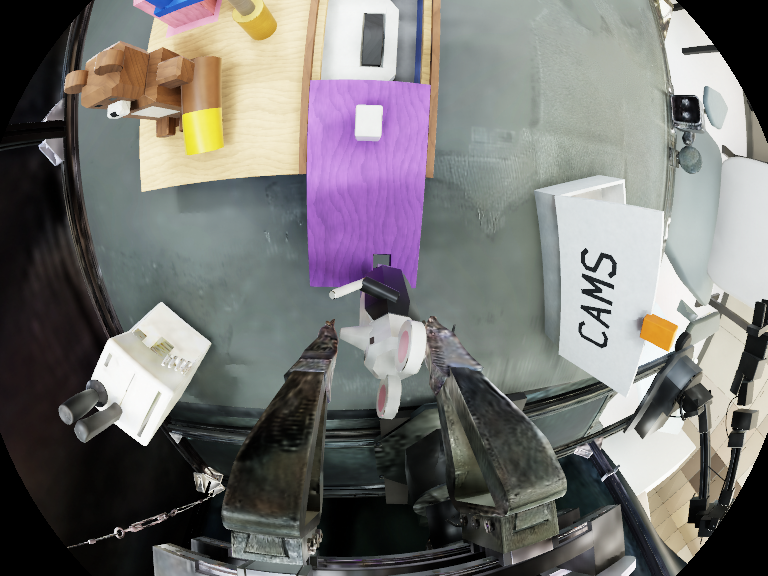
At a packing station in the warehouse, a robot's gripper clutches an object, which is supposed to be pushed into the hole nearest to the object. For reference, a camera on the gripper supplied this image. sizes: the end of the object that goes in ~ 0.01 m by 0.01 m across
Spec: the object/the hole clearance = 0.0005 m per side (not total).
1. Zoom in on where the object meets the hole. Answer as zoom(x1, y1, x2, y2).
zoom(320, 210, 420, 310)
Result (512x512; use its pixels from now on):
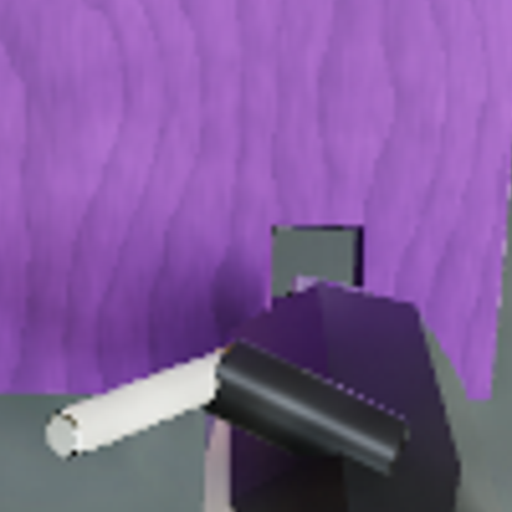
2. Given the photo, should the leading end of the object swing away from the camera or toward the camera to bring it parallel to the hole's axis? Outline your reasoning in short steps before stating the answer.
Leading end at (321, 306)
30 mm back along its center line: (337, 425)
If it were straight, that would be at (339, 408)
The difference has a component of 16.6 px away from the camera
At about 8.65 px/mm, that's 16.6 / 8.65 = 1.9 mm
Its back end leans asin(1.9 / 30) = 4° that way, so its leading end points toward the camera
So: away
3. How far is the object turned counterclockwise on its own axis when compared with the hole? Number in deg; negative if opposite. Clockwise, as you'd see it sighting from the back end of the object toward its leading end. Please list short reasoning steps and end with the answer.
Across its leading end, its midline runs from (289, 299) to (353, 314)
Matched to the hole, that would run from (288, 306) to (354, 307)
So it's rolled about 12° clockwise
So: -12
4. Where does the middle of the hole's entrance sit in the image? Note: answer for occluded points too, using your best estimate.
(315, 270)
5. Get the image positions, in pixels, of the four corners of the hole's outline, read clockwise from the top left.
(271, 226), (363, 229), (358, 314), (268, 312)
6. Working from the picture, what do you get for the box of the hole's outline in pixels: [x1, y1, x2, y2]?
[268, 226, 363, 314]
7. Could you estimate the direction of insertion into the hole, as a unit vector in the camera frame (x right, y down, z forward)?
[-0.07, -0.41, 0.91]
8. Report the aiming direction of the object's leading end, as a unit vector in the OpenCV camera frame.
[-0.06, -0.47, 0.88]
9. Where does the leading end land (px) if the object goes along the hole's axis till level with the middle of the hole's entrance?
(317, 281)
